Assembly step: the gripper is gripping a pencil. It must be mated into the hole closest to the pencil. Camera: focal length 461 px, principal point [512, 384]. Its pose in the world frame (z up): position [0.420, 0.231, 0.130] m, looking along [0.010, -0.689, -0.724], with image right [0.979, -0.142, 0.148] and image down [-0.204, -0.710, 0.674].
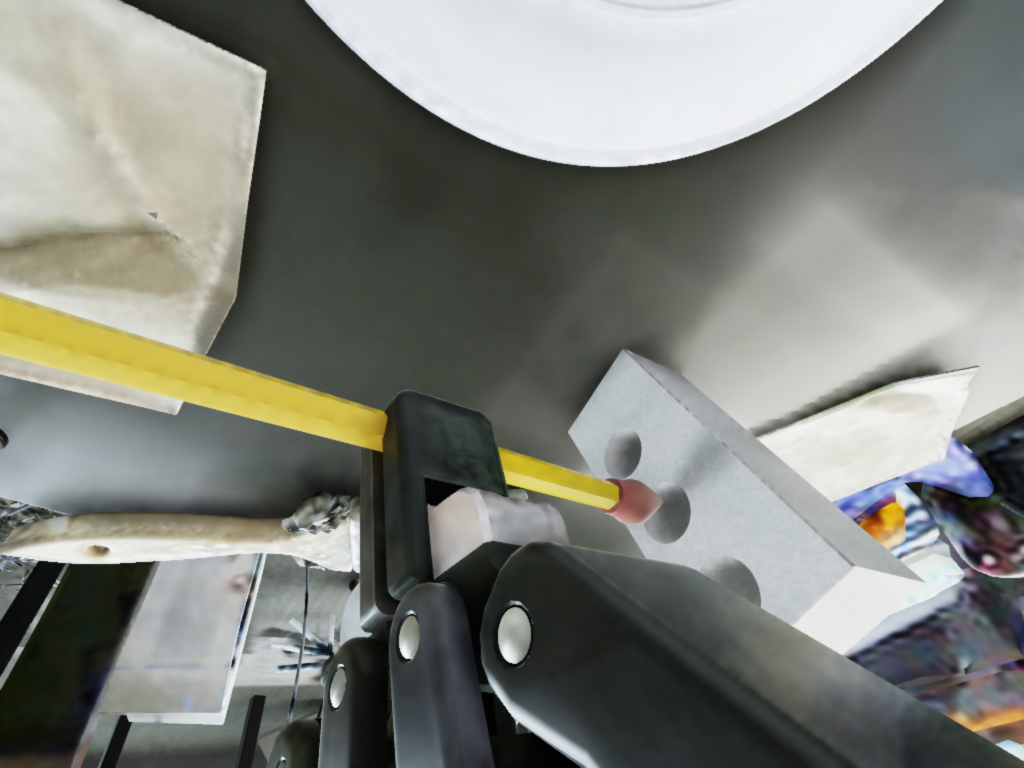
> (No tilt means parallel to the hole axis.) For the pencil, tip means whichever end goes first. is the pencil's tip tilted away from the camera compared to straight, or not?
yes
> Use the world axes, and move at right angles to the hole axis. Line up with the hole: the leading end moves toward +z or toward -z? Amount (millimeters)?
+z, 1.6 mm
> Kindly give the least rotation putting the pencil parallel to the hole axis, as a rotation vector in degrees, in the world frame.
[-3, -4, 7]
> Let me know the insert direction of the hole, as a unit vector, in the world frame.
[0.77, -0.64, 0.00]
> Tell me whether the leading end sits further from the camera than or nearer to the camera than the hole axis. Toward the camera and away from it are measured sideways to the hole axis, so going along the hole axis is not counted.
Further
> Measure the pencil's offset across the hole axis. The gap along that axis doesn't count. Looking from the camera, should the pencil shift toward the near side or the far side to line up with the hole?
Near side
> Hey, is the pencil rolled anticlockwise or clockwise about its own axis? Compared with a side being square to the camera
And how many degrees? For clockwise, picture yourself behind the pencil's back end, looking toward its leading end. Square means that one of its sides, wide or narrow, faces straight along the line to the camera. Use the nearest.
Clockwise, 33 deg
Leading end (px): [654, 508]
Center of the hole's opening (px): [665, 512]
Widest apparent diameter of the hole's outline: 62 px
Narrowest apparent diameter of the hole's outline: 48 px
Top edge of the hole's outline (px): [670, 482]
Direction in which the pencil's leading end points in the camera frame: [0.76, 0.32, 0.57]
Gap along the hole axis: 2.2 mm
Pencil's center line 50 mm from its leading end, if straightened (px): [512, 472]
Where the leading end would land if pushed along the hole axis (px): [660, 509]
